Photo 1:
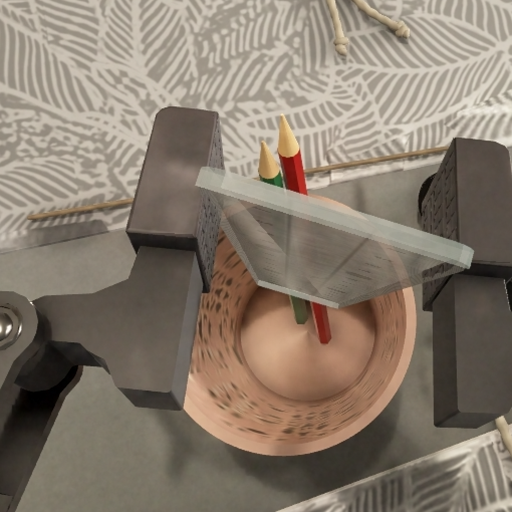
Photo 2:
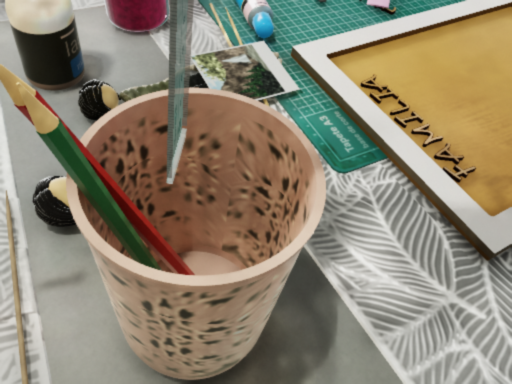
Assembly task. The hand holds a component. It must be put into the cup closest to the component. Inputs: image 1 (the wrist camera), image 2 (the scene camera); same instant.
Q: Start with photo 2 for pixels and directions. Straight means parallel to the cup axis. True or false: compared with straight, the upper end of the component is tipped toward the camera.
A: False
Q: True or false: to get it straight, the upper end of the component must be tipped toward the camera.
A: True
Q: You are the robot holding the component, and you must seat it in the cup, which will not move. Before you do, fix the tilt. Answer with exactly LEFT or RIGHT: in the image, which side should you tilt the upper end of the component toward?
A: LEFT
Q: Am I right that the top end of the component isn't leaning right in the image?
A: No
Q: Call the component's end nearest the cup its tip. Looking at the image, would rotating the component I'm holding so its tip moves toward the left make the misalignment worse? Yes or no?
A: Yes
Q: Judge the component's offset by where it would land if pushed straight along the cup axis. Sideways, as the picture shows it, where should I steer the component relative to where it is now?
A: Further right
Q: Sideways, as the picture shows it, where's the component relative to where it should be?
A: Too far left
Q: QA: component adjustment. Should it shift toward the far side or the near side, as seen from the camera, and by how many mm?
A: Near side, 3.4 mm
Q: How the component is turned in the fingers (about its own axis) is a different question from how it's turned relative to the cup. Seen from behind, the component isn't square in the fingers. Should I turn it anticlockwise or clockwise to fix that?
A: anticlockwise
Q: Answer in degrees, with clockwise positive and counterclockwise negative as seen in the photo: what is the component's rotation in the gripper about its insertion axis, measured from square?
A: +12°
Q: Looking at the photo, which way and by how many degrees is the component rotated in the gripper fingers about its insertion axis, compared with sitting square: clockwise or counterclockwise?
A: clockwise, 12°
